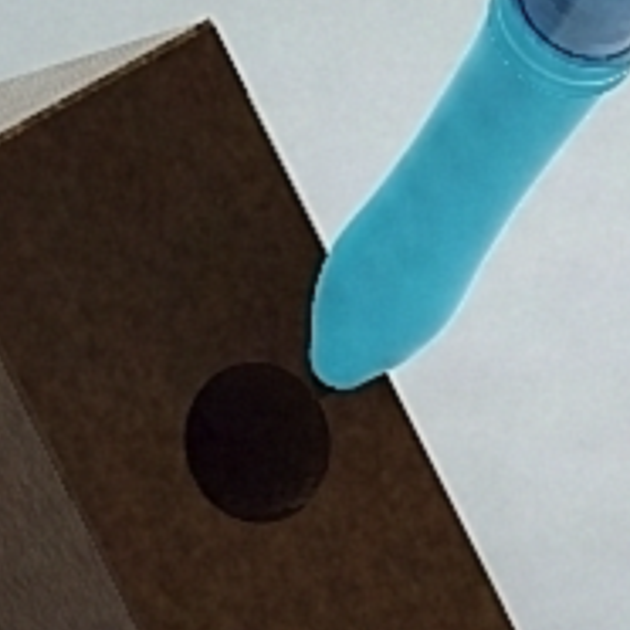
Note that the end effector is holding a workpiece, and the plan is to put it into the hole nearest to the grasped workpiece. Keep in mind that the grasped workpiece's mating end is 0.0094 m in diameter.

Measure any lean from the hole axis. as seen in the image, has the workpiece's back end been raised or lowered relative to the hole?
it's been raised.
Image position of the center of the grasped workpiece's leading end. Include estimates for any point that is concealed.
[315, 397]
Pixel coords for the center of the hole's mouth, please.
[257, 442]
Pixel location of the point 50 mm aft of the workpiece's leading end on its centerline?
[557, 37]
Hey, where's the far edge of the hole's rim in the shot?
[328, 426]
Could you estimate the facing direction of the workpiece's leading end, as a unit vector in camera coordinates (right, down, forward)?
[-0.33, 0.47, 0.82]
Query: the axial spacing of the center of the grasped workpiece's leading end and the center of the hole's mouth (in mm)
10.8 mm
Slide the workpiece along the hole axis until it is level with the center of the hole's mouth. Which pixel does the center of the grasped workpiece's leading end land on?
[245, 413]
